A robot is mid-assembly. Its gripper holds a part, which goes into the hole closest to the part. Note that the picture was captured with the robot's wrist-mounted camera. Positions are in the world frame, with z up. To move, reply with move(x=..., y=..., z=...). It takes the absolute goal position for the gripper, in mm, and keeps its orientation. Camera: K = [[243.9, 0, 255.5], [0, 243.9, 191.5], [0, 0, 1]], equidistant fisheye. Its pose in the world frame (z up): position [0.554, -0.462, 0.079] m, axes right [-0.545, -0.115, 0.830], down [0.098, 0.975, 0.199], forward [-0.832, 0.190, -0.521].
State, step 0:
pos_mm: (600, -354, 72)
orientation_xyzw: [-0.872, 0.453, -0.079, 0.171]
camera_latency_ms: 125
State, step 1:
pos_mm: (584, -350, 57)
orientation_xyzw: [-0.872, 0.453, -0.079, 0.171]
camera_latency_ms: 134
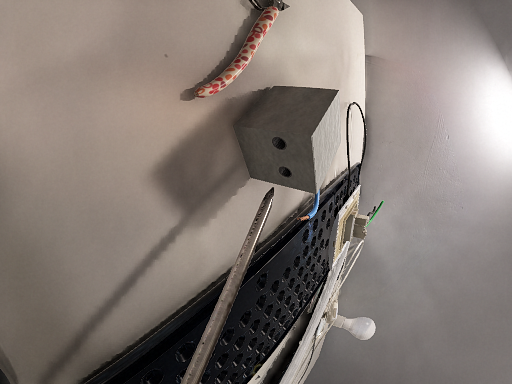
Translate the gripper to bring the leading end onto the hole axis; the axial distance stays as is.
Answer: move(x=583, y=-349, z=57)
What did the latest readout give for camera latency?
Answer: 134 ms
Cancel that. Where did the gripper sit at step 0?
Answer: (600, -354, 72)
